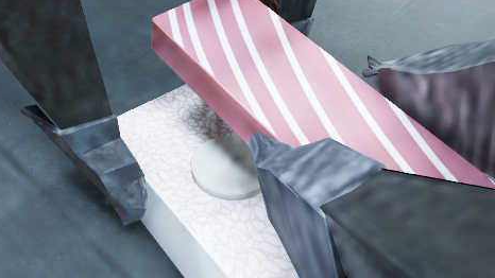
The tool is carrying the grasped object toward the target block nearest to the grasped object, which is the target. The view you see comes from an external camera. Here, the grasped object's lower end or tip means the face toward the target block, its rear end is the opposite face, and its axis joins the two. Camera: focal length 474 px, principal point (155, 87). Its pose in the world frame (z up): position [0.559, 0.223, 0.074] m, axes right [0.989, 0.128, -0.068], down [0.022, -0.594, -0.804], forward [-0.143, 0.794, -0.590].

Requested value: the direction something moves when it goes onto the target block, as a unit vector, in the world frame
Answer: [0.00, 0.00, -1.00]

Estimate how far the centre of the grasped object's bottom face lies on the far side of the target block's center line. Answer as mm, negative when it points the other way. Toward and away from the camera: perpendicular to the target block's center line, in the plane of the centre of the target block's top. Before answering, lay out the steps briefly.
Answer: Lower end at (303, 131), target block at (231, 162)
Gap along the axis ≈ 13.2 mm
Pushed straight on, it lands at (296, 175)
Its miss has a component of 3.7 px to the near side
Scale that way ≈ 3.15 px/mm
Offset = 3.7 / 3.15 = 1.2 mm
Final answer: -1.2

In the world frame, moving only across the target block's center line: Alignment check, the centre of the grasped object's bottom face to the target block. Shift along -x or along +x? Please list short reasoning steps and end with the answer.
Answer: Move right ≈ -14.8 mm, along [0.99, -0.12, 0.00]
Move to the far side ≈ 1.2 mm, along [0.12, 0.99, 0.00]
x: -14.8 × 0.99 + 1.2 × 0.12 = -14.5 mm
Final answer: -x

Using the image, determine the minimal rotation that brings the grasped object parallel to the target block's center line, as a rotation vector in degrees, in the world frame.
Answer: [-12, -7, 0]

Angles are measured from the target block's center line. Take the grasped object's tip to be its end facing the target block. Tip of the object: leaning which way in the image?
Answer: Left

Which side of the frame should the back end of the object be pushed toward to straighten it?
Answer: Left

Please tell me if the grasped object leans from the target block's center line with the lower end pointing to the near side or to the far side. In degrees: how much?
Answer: far side, 11°

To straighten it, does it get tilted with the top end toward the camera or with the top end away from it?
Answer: Top away

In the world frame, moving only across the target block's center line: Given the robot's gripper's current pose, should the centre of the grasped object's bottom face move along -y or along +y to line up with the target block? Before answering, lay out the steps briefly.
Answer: Move right ≈ -14.8 mm, along [0.99, -0.12, 0.00]
Move to the far side ≈ 1.2 mm, along [0.12, 0.99, 0.00]
y: -14.8 × -0.12 + 1.2 × 0.99 = 3.0 mm
Final answer: +y

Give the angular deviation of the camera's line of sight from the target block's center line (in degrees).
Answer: 45°
